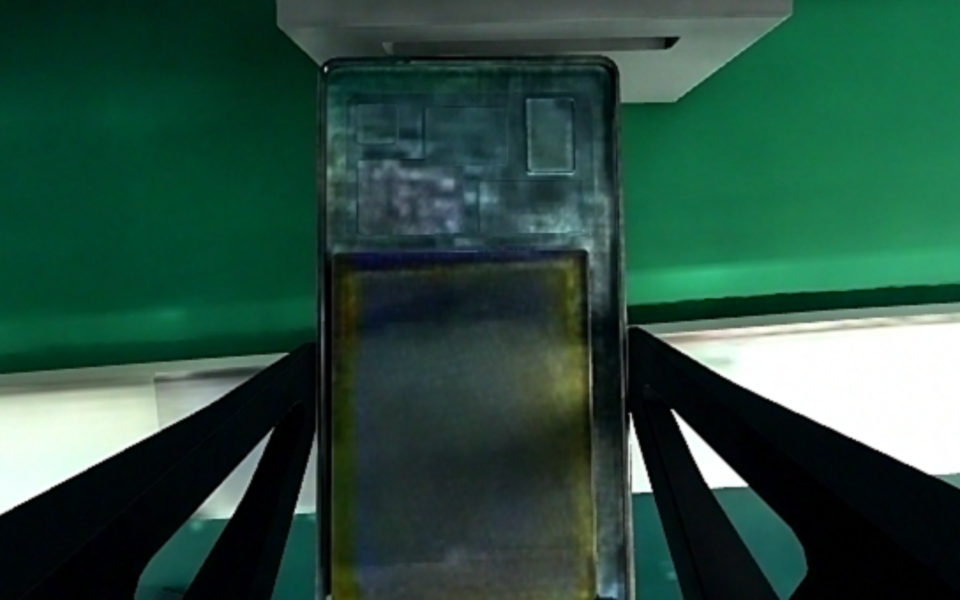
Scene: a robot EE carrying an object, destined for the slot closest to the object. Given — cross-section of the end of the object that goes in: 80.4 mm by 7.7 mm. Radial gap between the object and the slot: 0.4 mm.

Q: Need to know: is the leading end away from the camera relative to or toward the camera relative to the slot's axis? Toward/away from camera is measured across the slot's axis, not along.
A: toward
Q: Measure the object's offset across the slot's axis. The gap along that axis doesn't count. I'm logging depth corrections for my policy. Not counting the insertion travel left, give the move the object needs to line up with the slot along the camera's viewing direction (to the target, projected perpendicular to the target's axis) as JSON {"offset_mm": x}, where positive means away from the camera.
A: {"offset_mm": 4}
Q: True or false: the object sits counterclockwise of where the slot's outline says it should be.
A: False.
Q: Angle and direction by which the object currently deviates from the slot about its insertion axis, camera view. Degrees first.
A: 2.8° clockwise
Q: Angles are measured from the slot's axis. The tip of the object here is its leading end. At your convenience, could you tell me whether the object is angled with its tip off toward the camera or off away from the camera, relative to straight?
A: Away
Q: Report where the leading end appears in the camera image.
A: (469, 61)
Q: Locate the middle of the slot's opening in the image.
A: (528, 46)
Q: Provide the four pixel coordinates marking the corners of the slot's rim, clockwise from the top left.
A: (380, 42), (682, 36), (669, 49), (388, 55)
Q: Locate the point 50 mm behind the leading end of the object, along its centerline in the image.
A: (471, 244)
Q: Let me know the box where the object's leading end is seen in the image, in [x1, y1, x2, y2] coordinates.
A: [324, 53, 613, 68]
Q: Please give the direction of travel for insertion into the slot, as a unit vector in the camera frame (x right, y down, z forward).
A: [0.00, -1.00, -0.03]
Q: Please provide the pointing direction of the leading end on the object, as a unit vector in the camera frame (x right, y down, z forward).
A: [-0.01, -1.00, 0.05]
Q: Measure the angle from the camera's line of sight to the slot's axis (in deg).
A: 67.0°
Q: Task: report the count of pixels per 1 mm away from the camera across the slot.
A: 1.6
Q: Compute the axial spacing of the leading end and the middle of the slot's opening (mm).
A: 5 mm
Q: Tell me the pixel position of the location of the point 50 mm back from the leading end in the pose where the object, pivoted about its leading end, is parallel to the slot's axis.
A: (470, 244)
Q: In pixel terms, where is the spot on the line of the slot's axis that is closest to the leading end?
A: (528, 65)
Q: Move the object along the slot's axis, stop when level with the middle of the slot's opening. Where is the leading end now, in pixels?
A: (469, 41)
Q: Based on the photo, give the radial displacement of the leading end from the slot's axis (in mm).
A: 17 mm
